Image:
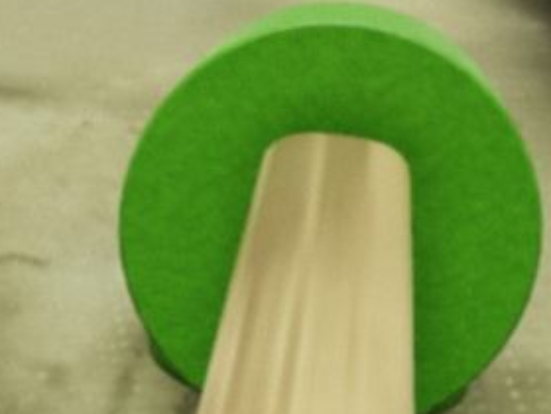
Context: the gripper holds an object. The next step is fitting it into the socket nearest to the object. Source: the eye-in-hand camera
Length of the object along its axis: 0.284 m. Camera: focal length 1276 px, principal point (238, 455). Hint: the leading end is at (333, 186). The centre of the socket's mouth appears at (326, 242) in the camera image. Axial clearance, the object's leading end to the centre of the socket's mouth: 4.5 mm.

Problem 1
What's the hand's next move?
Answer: Swing the object's rear end 8.7° toward the top of the picture, pivoting on its leading end. Move the object 10 mm toward the bottom of the picture. Then push it straight in.
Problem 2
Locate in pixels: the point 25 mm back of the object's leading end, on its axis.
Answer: (324, 258)
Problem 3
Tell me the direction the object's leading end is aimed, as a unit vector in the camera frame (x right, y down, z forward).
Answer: [0.11, -0.54, 0.83]
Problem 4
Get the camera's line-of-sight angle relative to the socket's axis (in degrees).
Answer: 15.0°
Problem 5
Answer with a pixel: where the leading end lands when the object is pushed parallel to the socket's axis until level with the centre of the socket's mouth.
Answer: (334, 179)
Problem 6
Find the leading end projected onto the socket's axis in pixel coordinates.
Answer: (325, 250)
